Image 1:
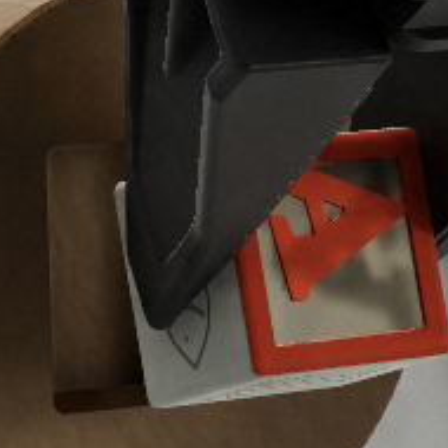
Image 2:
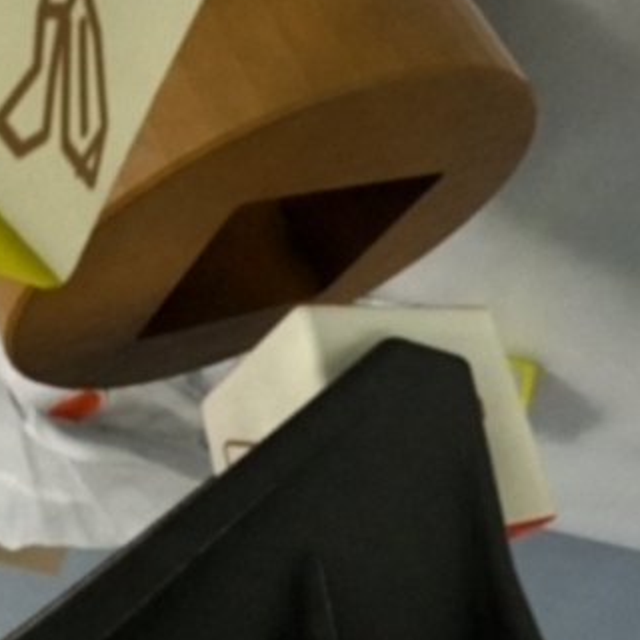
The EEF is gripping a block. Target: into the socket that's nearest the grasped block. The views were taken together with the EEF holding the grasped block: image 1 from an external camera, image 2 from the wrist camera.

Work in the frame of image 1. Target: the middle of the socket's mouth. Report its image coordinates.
[168, 271]
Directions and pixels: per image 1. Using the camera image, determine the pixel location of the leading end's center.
[227, 286]
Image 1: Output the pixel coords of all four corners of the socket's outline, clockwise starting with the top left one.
[45, 147], [279, 127], [286, 390], [54, 417]
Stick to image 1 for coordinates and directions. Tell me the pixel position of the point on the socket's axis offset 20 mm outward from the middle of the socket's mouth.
[241, 286]
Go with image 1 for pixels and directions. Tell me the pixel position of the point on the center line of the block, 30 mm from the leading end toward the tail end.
[337, 251]
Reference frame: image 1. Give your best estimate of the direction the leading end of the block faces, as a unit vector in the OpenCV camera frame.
[-0.52, 0.14, 0.84]
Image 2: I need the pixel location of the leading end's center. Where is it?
[341, 353]
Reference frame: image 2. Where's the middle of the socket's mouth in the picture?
[287, 258]
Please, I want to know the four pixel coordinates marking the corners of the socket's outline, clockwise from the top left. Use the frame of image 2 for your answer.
[236, 203], [448, 171], [322, 295], [132, 342]
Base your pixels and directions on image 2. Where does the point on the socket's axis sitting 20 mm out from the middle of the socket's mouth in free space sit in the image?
[352, 384]
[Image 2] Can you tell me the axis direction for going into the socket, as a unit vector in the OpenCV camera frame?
[-0.44, -0.83, 0.33]
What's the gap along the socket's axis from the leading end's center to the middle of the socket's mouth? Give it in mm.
15.6 mm
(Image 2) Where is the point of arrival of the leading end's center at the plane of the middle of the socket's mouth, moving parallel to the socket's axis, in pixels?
[291, 256]
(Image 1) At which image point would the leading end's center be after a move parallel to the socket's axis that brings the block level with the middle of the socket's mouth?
[170, 274]
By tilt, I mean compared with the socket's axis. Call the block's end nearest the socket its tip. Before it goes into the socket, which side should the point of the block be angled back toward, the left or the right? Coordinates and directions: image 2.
It should be angled back toward the left.
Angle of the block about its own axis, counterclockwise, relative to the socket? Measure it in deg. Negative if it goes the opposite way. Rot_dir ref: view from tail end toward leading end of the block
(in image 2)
1
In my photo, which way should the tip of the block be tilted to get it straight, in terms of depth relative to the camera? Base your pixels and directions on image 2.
Toward the camera
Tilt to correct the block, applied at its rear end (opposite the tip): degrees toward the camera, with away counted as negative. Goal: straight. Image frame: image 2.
-9°
